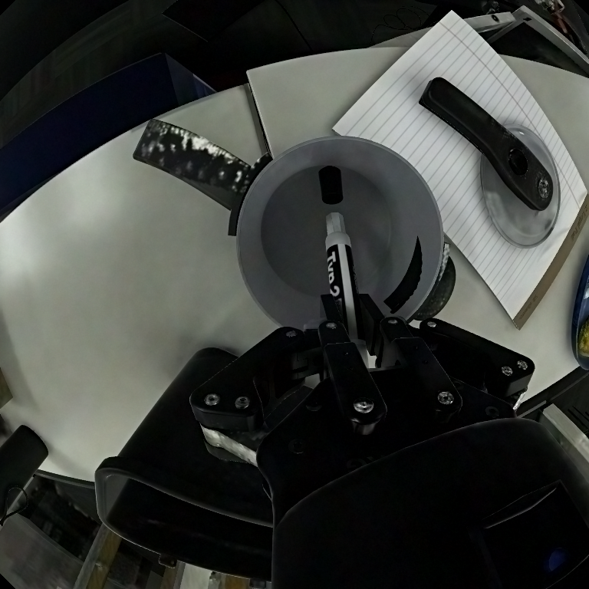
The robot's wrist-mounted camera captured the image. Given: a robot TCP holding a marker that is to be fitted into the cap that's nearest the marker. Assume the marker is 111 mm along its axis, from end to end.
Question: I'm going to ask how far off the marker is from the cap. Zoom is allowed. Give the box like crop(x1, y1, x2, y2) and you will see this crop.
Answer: crop(280, 160, 400, 280)
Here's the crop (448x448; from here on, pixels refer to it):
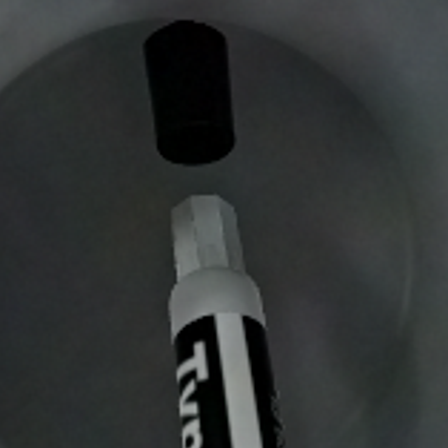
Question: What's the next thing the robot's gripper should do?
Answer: Swing the marker's back end 2 deg left and 13 deg to the far side, pivoting on its leading end. Move the marker 3.7 mm to the near side. Then push it straight in.
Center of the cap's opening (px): (196, 144)
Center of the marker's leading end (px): (202, 217)
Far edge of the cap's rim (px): (198, 162)
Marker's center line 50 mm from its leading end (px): (233, 436)
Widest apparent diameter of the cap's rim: 66 px
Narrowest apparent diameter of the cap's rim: 37 px
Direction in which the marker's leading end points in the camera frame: [-0.03, -0.88, 0.46]
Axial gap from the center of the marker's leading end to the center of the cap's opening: 14.6 mm
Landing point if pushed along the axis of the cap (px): (195, 155)
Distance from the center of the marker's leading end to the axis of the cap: 3.8 mm
